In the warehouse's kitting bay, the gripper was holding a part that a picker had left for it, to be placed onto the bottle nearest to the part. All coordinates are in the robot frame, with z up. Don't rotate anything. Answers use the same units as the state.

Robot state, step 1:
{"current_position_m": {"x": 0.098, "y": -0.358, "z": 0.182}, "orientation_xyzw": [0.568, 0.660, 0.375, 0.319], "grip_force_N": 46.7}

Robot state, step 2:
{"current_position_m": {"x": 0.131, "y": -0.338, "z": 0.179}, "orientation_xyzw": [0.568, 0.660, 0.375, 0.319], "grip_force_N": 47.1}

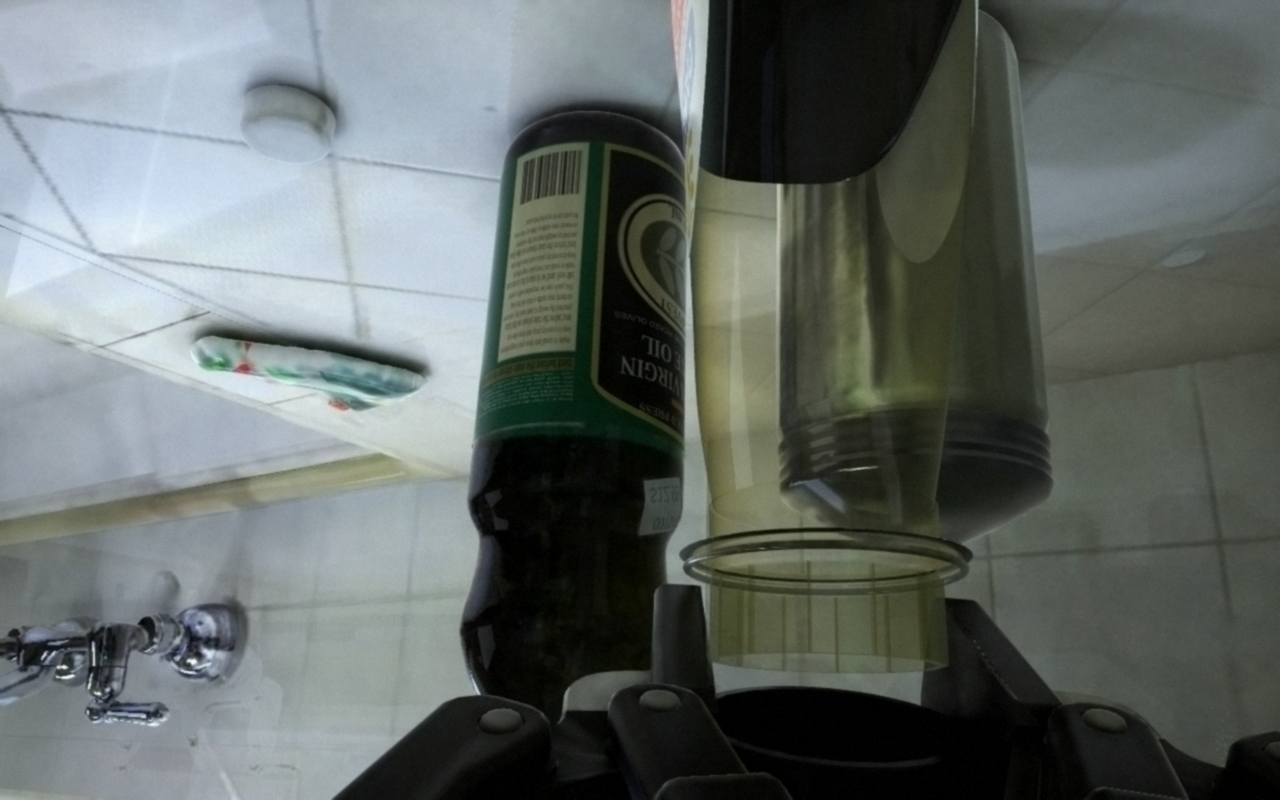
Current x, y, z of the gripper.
{"x": 0.131, "y": -0.338, "z": 0.179}

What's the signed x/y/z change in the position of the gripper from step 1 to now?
{"x": 0.033, "y": 0.020, "z": -0.003}
